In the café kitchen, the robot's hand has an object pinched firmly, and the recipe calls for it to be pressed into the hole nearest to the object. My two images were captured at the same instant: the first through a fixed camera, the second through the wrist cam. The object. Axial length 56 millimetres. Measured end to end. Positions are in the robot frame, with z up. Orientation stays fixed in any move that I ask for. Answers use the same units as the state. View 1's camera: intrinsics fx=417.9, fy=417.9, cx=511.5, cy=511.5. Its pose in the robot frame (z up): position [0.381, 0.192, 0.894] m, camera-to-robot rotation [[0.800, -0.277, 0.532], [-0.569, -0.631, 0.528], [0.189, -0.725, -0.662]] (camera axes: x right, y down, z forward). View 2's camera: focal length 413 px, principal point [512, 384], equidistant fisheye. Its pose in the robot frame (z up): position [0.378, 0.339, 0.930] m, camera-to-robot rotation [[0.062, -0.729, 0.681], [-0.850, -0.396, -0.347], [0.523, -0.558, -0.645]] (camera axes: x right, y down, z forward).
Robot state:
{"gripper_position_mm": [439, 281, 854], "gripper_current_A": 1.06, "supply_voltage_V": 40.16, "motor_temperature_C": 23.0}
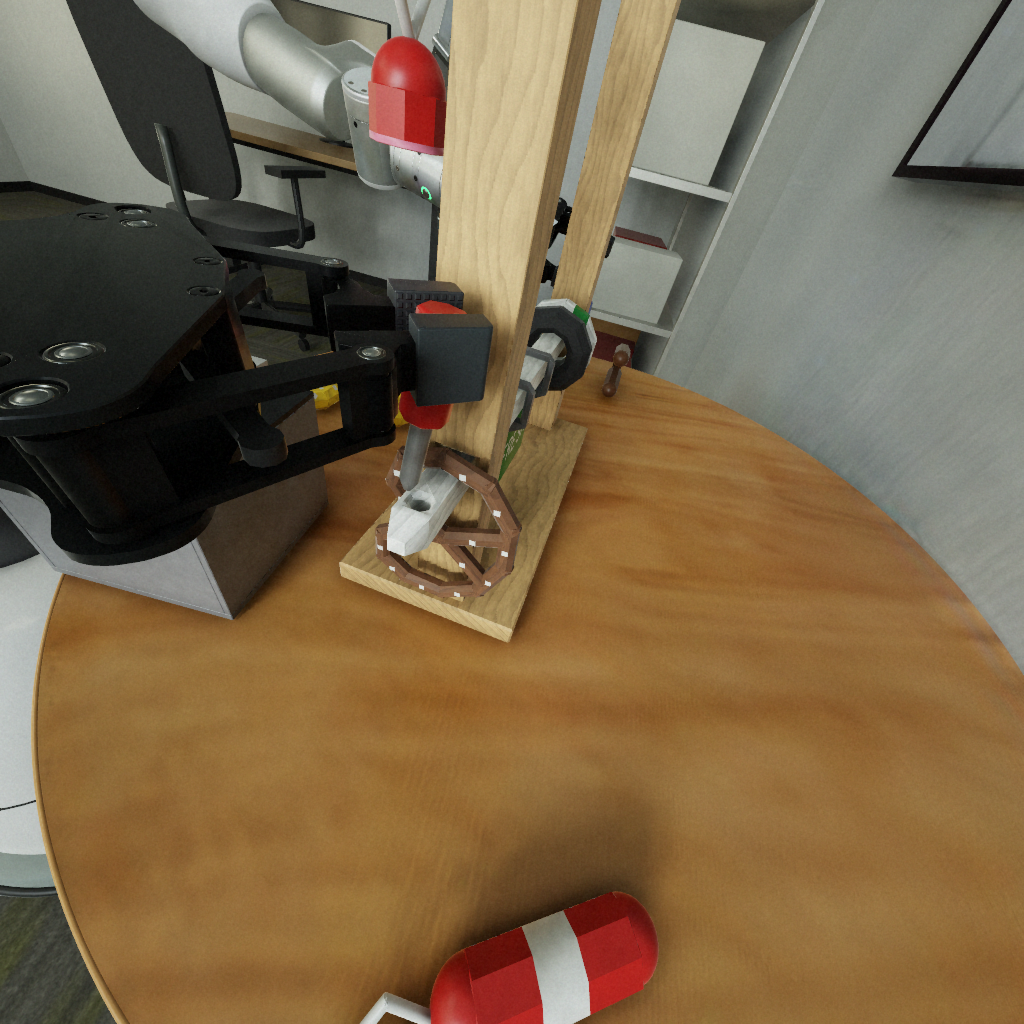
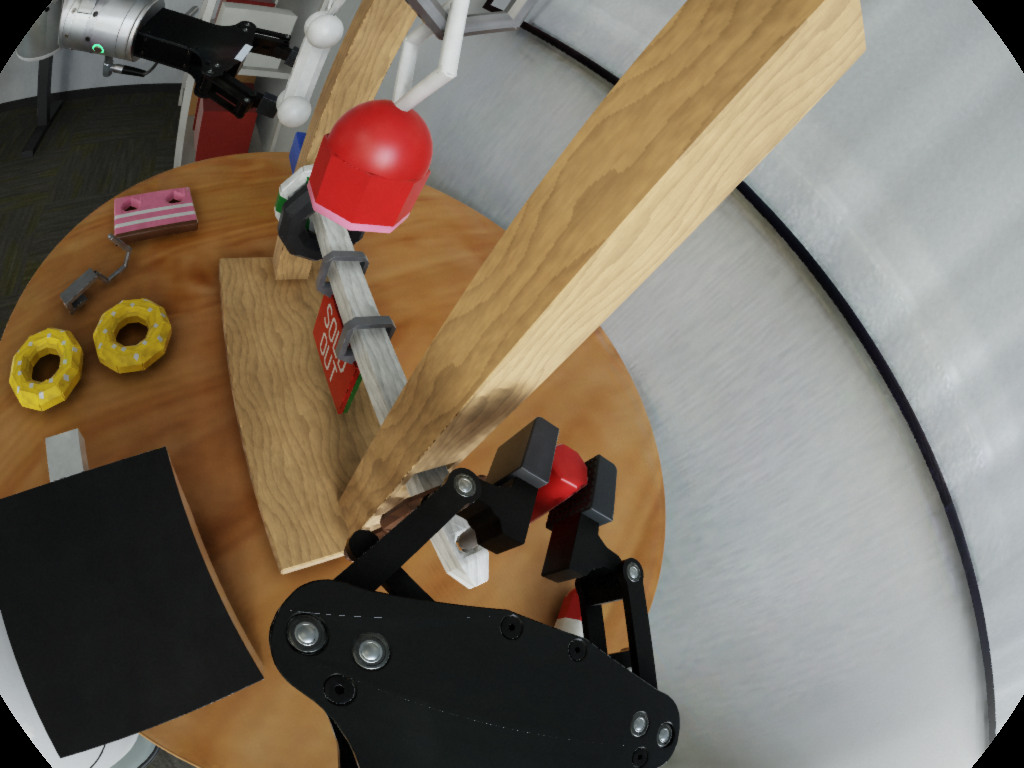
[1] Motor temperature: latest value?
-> 23.0 C
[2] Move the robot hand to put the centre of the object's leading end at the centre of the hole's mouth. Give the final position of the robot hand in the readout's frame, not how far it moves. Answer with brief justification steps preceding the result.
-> Now at [439, 281, 854]
Move by [3, -3, -4]
x: 439 + 3 = 442
y: 281 - 3 = 278
z: 854 - 4 = 850
Final answer: [442, 278, 850]
